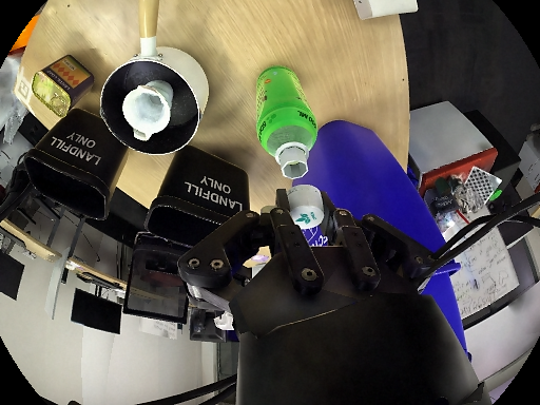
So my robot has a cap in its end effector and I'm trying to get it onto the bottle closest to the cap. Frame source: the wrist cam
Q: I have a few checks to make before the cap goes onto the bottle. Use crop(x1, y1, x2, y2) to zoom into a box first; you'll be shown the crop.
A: crop(250, 150, 360, 260)
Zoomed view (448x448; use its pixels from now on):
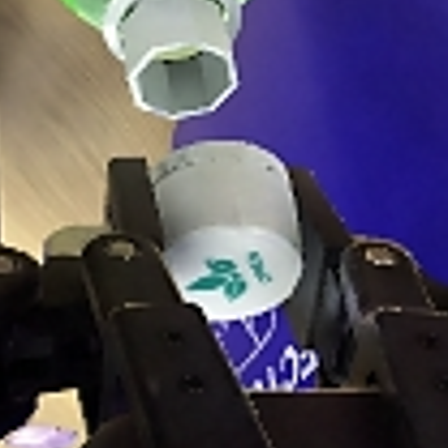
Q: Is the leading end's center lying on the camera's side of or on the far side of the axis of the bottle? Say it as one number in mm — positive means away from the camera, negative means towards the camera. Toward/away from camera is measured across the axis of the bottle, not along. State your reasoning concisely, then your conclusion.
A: Leading end at [213, 192], bottle at [183, 81]
Gap along the axis ≈ 29.5 mm
Pushed straight on, it lands at [194, 85]
Its miss has a component of 5.5 px away from the camera
Scale that way ≈ 3.19 px/mm
Offset = 5.5 / 3.19 = 1.7 mm
Answer: 1.7
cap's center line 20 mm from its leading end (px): [224, 275]
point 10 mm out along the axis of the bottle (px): [189, 115]
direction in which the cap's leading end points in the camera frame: [0.00, -0.76, 0.65]
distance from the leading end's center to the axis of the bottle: 2.7 mm
